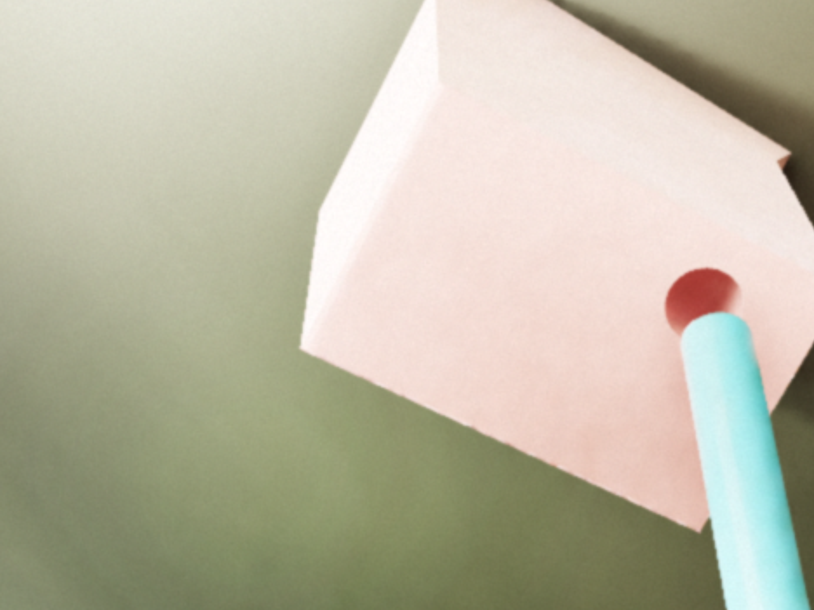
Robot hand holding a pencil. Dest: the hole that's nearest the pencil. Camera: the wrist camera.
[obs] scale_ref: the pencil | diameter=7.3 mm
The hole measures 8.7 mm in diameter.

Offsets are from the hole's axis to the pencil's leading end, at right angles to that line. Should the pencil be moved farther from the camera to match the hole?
Yes
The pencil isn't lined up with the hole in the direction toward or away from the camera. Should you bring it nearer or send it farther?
Farther
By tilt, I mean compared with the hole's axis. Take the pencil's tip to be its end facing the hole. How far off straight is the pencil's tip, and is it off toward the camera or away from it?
24°, toward the camera
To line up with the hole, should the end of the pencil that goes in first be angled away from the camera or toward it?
away
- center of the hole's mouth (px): [704, 306]
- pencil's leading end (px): [715, 333]
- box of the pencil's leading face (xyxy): [679, 307, 751, 358]
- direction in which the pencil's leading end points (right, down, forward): [-0.13, -0.76, 0.64]
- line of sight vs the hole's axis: 21°
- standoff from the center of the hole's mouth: 17.1 mm
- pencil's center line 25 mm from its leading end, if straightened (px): [750, 430]
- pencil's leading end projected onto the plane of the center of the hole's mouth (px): [695, 278]
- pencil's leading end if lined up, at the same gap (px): [725, 362]
